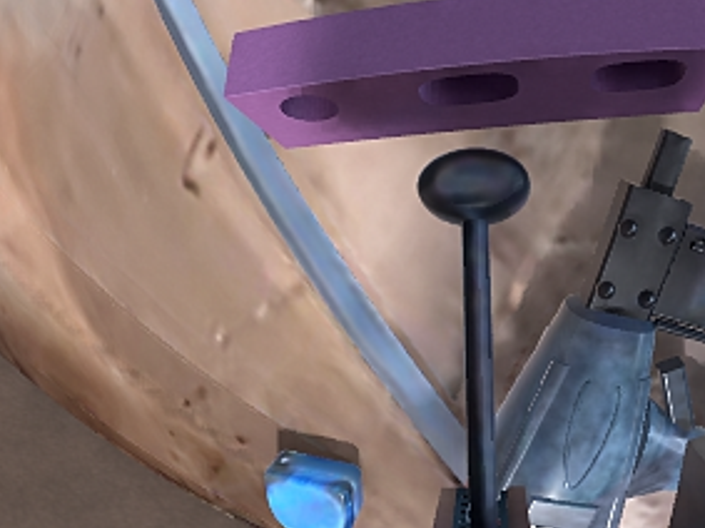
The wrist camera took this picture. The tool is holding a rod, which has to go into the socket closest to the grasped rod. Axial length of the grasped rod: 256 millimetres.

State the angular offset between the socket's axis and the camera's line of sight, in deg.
62.6 deg
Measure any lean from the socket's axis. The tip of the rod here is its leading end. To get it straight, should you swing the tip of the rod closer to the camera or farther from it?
closer
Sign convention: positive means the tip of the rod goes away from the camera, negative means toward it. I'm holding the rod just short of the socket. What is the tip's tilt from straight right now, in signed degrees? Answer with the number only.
3.8
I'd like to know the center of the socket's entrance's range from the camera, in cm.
21.2 cm
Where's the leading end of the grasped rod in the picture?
(472, 153)
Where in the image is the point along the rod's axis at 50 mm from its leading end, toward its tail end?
(476, 293)
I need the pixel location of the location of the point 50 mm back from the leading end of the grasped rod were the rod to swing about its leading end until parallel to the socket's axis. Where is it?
(480, 294)
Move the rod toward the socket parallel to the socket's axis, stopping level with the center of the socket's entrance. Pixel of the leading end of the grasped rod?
(468, 75)
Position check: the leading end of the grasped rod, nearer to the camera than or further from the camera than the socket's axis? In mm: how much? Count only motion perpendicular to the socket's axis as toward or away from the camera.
nearer, 13 mm
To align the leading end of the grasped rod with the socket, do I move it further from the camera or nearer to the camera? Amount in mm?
further, 13 mm
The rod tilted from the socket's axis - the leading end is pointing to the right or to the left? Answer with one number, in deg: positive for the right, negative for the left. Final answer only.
1.5
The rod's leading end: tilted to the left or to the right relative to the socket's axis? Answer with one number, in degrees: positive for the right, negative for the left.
1.5
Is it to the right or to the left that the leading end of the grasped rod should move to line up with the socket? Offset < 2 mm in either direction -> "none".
none
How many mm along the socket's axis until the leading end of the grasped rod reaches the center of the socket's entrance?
32 mm
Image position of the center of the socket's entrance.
(469, 90)
